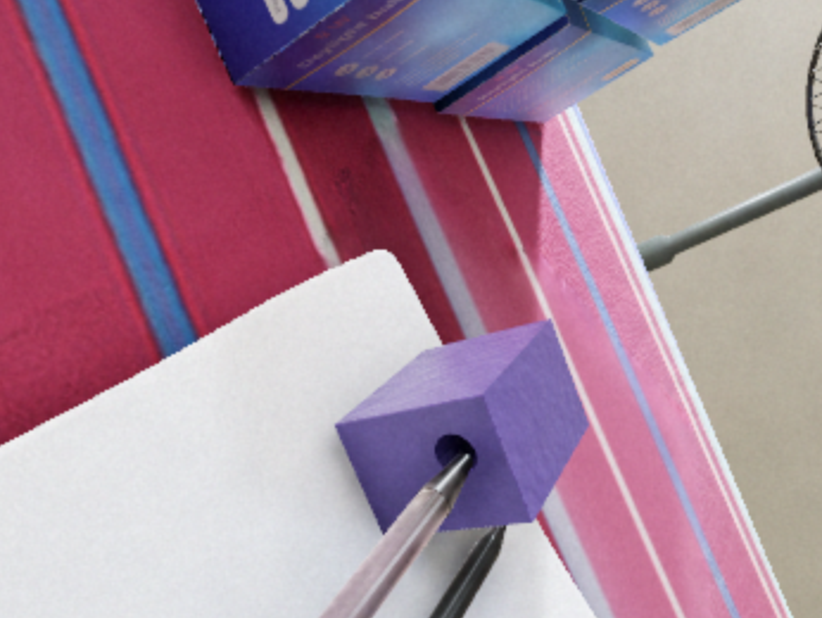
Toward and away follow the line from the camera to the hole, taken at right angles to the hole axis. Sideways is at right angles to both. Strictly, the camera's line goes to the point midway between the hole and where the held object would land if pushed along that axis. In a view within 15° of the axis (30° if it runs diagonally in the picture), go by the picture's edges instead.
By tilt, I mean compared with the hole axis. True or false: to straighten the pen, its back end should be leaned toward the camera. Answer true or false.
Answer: true
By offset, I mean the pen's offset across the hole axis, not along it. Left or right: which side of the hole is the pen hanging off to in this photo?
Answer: right
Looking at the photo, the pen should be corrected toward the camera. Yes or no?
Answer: No
